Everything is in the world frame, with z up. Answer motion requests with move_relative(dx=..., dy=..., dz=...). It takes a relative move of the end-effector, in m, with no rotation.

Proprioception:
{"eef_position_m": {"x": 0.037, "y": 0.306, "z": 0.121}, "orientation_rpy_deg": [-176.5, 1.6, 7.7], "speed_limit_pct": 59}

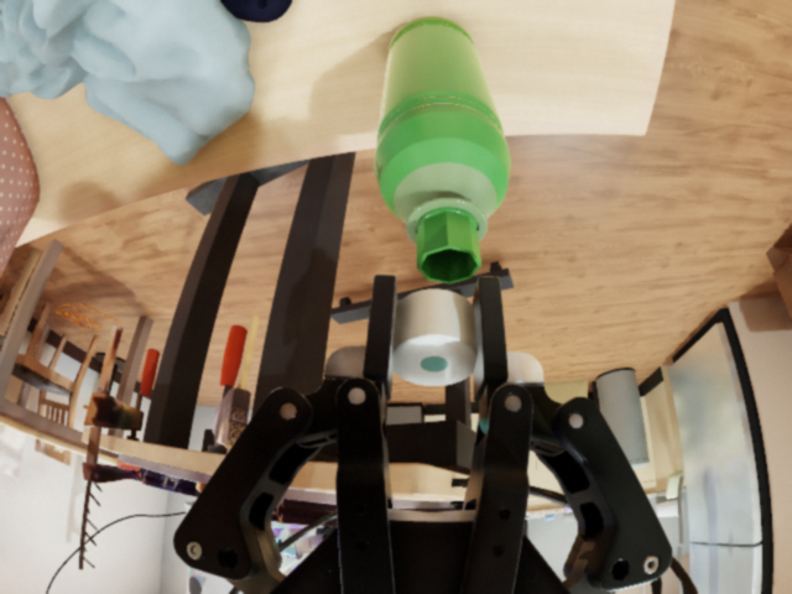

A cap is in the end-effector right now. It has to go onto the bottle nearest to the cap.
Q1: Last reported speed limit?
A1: 59%
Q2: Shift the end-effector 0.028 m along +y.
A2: move_relative(dx=0.000, dy=0.028, dz=0.000)
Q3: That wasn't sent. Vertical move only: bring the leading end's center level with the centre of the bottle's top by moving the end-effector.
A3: move_relative(dx=0.000, dy=0.000, dz=-0.019)
